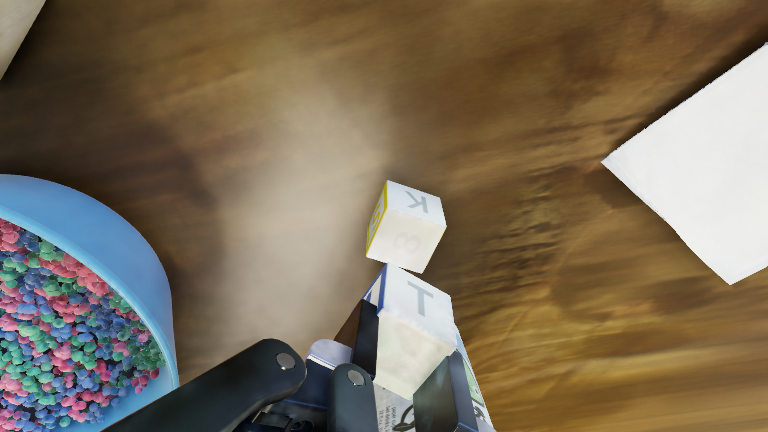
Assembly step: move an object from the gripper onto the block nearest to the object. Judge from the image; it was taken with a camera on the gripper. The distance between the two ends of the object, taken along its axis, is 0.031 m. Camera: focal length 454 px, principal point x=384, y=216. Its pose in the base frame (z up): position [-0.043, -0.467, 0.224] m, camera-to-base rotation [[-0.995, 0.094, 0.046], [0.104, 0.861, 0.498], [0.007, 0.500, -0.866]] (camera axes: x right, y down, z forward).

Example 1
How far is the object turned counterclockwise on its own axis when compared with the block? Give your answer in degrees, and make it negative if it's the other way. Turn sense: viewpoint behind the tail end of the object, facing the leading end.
-10.5

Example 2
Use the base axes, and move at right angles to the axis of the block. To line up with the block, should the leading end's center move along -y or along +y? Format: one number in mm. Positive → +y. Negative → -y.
-6.8

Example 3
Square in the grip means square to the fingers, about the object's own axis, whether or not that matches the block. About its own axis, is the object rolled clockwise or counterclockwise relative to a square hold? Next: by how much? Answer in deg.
Counterclockwise, 0.4°

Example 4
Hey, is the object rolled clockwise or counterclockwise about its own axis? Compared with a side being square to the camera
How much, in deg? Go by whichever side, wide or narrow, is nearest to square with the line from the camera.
Clockwise, 30.8°

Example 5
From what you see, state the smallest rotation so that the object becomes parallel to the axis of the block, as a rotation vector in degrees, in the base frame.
[-7, -2, 0]

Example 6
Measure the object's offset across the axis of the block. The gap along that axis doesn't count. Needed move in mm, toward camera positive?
6.9 mm

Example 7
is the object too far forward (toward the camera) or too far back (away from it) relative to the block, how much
too far back, 6.9 mm

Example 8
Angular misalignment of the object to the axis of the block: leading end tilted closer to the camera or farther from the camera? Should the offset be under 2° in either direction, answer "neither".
Farther

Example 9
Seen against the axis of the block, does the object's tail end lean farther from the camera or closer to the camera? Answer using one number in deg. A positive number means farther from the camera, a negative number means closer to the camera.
-6.9

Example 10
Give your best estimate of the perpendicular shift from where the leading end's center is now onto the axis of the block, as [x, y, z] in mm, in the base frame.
[-4.6, -6.8, 0.0]
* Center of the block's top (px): x=405, y=242
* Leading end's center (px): x=399, y=304
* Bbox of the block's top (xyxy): [364, 206, 448, 275]
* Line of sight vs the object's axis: 34.3°
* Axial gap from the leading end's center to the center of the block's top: 34.7 mm
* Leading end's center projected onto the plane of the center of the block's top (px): x=397, y=255
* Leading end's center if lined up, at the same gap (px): x=409, y=290
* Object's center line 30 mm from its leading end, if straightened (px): x=403, y=362
